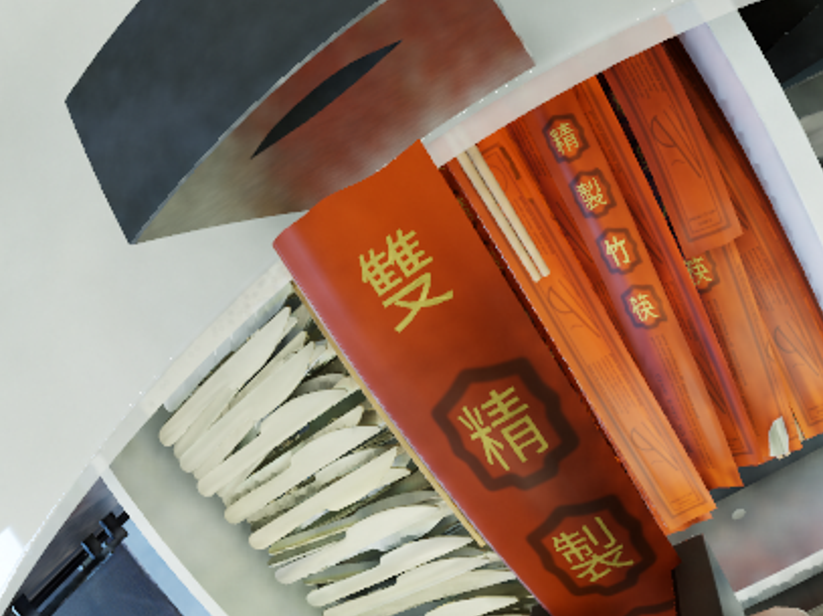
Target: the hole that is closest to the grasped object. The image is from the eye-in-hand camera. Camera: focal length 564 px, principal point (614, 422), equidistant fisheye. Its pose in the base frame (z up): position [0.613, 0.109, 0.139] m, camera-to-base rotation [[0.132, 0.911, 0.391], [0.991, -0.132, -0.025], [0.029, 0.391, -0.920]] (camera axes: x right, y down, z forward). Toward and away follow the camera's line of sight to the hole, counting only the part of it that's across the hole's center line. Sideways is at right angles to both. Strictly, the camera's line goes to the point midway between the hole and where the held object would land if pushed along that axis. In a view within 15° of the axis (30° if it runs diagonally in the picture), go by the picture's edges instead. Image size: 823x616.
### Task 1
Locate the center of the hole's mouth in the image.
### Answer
(320, 98)
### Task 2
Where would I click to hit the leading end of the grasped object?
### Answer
(337, 188)
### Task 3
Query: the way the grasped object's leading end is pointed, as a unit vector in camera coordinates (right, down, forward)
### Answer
[-0.47, -0.78, -0.41]
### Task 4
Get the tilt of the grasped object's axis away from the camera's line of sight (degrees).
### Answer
79.1
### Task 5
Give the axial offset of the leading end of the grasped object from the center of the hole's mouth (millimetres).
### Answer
15.0
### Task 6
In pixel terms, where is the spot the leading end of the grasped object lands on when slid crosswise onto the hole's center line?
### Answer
(367, 175)
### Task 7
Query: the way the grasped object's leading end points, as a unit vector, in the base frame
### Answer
[-0.93, -0.35, 0.06]
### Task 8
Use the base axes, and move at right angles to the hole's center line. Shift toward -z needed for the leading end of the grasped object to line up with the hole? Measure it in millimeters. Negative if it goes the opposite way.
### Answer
4.6
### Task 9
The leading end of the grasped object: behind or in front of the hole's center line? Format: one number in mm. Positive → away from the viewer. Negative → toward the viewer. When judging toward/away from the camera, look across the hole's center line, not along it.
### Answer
-3.3
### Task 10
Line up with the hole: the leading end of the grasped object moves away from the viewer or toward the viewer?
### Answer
Away
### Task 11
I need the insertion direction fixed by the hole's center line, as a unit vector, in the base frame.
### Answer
[-0.93, -0.38, 0.00]
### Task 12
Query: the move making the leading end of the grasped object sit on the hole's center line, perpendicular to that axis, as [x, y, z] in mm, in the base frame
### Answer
[-1.2, 2.9, -4.6]
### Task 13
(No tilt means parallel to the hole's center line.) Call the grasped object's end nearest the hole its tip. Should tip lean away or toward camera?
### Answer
away
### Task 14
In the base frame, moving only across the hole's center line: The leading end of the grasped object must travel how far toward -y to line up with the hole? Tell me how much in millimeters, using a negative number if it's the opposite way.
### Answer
-2.9
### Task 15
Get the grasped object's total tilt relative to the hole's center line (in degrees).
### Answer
3.6
